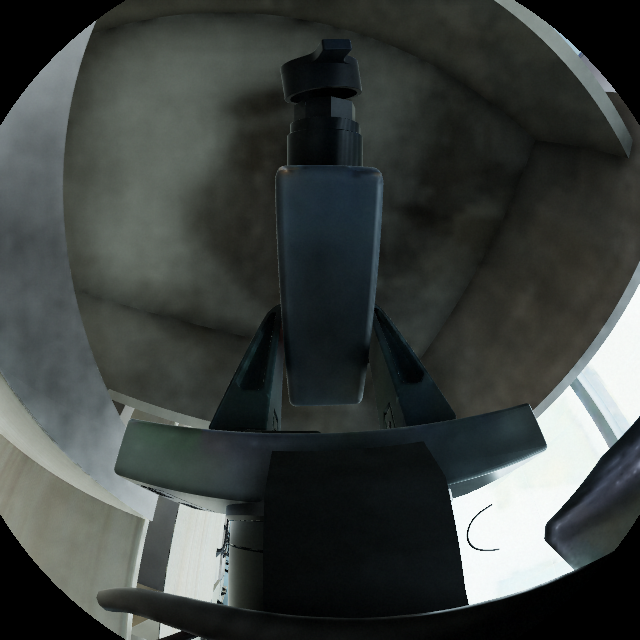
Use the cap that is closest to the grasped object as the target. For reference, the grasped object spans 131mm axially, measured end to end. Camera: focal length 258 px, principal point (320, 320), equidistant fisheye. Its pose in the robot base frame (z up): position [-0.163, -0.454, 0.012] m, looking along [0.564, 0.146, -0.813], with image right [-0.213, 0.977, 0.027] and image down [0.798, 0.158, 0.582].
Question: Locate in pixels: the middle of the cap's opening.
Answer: (323, 96)
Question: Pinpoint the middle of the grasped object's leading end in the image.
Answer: (325, 106)
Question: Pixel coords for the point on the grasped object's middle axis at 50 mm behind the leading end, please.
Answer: (324, 218)
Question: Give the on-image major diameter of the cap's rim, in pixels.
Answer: 67 px
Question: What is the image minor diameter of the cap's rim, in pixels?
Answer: 14 px
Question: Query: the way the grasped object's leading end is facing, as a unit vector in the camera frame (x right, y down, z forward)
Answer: [0.00, -0.88, -0.48]
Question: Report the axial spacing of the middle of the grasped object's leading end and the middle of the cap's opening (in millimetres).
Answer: 4 mm
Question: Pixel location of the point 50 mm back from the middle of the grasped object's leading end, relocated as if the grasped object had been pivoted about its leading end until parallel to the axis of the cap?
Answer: (338, 215)
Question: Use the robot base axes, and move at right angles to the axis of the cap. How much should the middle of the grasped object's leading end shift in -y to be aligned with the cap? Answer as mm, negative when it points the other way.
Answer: 0
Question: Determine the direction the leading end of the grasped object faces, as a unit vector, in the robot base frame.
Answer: [-0.97, -0.21, -0.12]
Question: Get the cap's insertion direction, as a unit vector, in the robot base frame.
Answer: [-0.94, -0.33, 0.00]
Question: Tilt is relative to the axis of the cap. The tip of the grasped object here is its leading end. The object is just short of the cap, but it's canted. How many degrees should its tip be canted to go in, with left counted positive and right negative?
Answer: +7°
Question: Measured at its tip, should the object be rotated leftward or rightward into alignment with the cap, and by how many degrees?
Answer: Leftward, 7°
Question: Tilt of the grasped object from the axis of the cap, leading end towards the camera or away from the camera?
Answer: away
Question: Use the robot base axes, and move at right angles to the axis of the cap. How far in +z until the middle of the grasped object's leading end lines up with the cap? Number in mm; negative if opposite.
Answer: 4
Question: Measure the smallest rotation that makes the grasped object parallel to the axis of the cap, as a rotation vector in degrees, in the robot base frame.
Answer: [-2, 6, 7]
